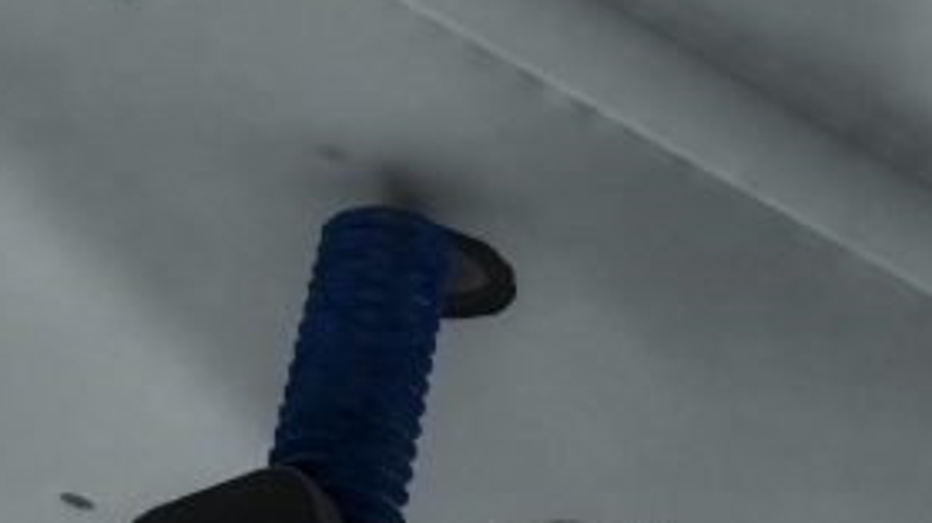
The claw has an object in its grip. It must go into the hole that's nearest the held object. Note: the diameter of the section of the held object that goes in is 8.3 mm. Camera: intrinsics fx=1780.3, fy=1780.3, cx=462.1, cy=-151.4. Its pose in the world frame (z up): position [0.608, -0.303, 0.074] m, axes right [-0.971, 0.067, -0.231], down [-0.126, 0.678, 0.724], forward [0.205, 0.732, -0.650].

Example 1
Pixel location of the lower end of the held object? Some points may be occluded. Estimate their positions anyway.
[388, 237]
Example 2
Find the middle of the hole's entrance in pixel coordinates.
[423, 270]
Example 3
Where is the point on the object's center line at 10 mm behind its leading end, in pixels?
[354, 390]
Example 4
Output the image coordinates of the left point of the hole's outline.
[360, 251]
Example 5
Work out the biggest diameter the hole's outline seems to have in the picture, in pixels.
132
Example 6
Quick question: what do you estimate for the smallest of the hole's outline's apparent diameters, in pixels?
62
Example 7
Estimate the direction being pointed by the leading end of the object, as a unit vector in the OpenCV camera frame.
[0.17, -0.75, 0.64]
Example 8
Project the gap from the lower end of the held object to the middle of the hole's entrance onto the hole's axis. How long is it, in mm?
3 mm
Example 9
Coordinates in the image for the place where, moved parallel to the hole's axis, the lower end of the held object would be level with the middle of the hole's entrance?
[403, 189]
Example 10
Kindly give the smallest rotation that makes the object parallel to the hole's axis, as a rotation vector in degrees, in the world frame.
[2, 3, 0]
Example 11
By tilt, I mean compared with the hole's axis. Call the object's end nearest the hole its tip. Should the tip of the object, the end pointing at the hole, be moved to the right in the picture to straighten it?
Yes
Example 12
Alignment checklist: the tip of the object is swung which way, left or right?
left
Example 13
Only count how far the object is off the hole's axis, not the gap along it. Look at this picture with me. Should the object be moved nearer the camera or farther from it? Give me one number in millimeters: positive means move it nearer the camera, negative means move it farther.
-10 mm
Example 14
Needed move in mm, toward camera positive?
-10 mm
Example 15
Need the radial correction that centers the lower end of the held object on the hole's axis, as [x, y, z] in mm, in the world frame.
[-0.5, 9.9, 0.0]
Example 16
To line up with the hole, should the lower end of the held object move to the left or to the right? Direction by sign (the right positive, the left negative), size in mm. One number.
3
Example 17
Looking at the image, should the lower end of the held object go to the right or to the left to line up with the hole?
Right
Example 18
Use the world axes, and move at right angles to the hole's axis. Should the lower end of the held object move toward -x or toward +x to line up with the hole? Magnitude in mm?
0 mm
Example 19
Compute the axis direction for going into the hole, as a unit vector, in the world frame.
[0.00, 0.00, -1.00]
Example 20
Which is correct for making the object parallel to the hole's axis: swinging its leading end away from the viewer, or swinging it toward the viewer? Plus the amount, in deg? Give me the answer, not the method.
1 deg away
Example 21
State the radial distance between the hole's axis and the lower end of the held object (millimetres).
10
